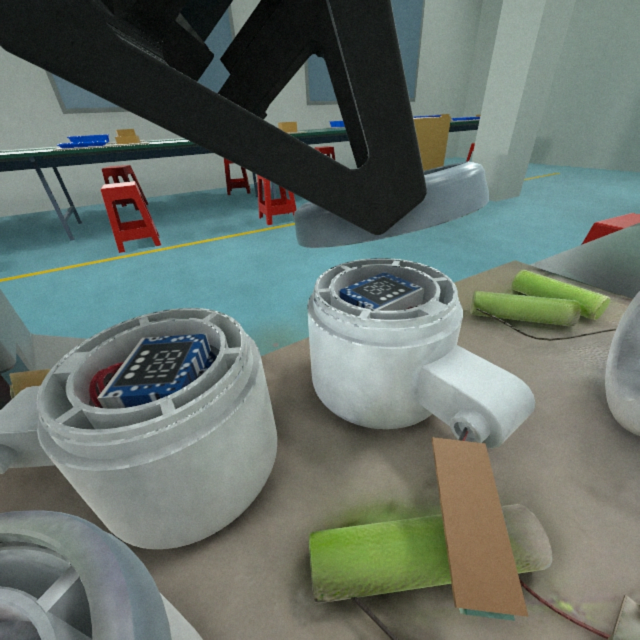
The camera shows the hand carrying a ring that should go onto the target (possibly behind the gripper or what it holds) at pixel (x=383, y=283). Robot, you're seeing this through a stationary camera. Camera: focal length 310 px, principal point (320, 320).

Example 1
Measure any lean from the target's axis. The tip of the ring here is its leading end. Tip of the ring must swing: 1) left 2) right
1
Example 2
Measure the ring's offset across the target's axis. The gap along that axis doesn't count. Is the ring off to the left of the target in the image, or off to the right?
It's off to the left.
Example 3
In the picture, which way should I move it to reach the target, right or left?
right
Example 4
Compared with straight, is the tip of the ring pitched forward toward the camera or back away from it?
The tip is pitched forward toward the camera.
